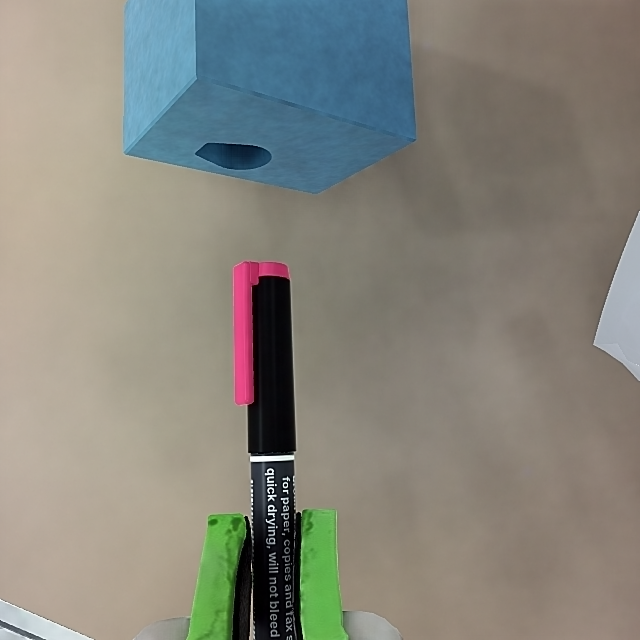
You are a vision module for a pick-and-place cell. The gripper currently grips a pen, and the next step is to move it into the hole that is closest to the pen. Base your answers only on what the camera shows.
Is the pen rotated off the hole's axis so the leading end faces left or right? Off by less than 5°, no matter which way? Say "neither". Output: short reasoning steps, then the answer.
Leading end at (262, 266)
50 mm back along its center line: (266, 477)
If it were straight, that would be at (268, 476)
The difference has a component of 1.6 px left
At about 4.36 px/mm, that's 1.6 / 4.36 = 0.4 mm
Its rear end leans asin(0.4 / 50) = 0° that way
Final answer: neither

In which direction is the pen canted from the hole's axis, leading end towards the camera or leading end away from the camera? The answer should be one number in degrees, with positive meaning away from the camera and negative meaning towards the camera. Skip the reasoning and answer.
1
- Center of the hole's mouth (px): (234, 156)
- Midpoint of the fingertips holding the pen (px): (274, 553)
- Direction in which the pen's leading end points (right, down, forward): [-0.04, -0.98, 0.18]
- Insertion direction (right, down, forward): [-0.04, -0.99, 0.16]
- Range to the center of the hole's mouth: 16.8 cm
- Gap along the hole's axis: 28.1 mm
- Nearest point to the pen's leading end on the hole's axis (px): (237, 266)
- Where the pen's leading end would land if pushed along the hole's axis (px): (259, 157)
